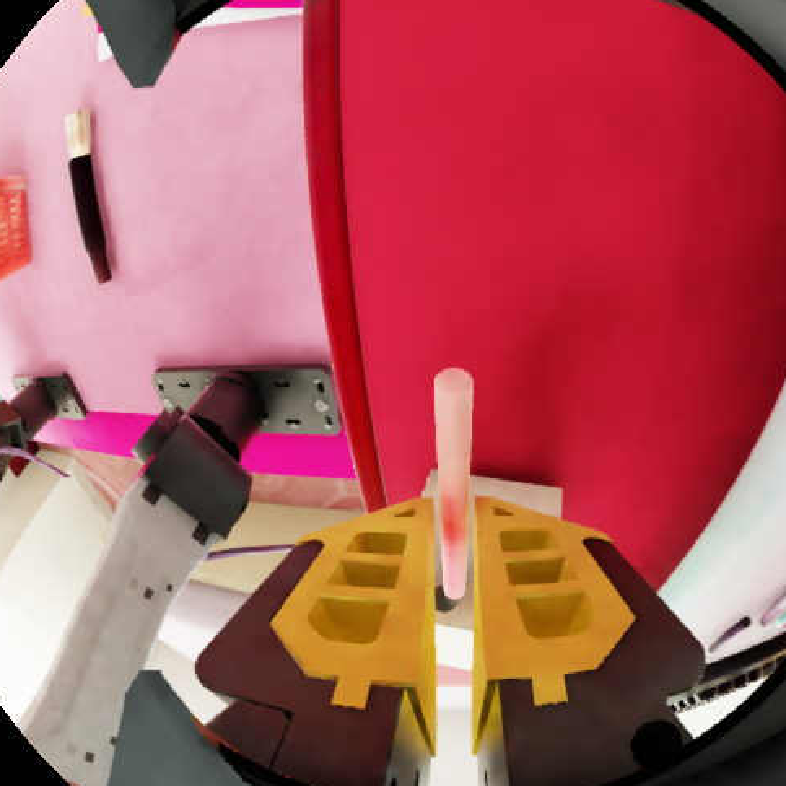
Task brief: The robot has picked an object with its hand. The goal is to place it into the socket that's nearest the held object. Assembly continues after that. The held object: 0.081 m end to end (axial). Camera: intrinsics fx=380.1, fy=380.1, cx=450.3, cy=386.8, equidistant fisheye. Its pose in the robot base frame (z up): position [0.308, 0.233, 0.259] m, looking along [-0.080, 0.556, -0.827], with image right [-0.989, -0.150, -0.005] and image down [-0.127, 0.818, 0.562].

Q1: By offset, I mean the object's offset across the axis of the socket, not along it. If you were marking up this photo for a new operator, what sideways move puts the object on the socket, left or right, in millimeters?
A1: Left, 3.7 mm
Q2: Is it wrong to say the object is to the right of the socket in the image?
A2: No
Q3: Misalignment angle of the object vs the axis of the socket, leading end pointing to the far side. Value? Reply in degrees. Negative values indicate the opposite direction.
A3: -1
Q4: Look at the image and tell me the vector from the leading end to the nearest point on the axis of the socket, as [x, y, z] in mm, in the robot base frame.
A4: [3.7, 0.6, 0.7]
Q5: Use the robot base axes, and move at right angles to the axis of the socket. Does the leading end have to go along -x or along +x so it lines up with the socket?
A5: +x
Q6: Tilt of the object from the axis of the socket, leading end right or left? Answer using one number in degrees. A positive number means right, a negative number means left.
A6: 0
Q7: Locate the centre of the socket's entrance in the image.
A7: (443, 598)
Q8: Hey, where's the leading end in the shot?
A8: (454, 590)
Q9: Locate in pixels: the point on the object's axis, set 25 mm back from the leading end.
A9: (454, 551)
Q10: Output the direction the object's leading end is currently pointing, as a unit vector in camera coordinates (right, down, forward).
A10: [0.01, 0.84, 0.54]
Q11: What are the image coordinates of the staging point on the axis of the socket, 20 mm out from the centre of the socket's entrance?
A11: (442, 572)
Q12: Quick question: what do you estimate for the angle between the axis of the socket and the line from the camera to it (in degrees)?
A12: 24
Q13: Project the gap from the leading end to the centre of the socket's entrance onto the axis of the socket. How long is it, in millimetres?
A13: 5.7 mm
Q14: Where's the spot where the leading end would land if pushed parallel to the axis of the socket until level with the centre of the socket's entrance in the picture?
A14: (454, 596)
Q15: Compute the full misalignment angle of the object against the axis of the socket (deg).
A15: 1
